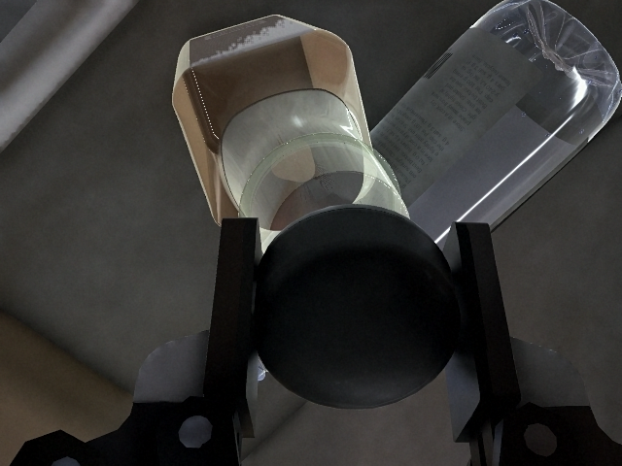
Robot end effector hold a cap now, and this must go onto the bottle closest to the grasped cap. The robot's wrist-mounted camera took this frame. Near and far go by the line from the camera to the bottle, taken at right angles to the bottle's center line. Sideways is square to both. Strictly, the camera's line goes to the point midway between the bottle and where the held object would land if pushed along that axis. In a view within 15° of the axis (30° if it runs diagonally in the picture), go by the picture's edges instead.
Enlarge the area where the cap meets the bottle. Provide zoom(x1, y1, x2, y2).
zoom(160, 106, 520, 466)
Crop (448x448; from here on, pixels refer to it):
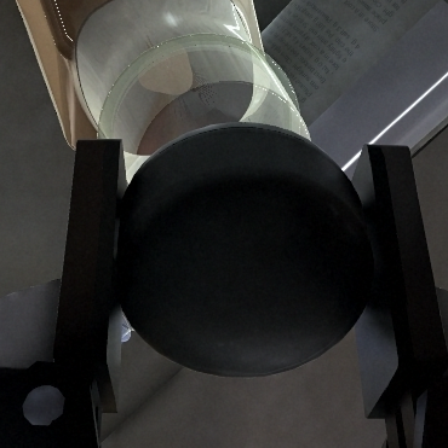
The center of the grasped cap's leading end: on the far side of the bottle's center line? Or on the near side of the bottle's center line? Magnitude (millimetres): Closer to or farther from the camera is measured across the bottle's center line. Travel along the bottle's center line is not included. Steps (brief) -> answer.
Leading end at (238, 228), bottle at (226, 170)
Gap along the axis ≈ 5.3 mm
Pushed straight on, it lands at (230, 214)
Its miss has a component of 41.1 px to the far side
Scale that way ≈ 5.2 px/mm
Offset = 41.1 / 5.2 = 7.9 mm
Answer: Far side, 7.9 mm
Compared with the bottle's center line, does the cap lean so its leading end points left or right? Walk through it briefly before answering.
Leading end at (238, 228)
10 mm back along its center line: (241, 263)
If it were straight, that would be at (253, 258)
The difference has a component of 12.9 px left
At about 6.51 px/mm, that's 12.9 / 6.51 = 2.0 mm
Its tail end leans asin(2.0 / 10) = 12° that way, so its leading end points right
Answer: Right
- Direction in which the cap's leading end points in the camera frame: [0.00, -0.46, 0.89]
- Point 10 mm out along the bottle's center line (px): (240, 195)
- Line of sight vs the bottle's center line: 27°
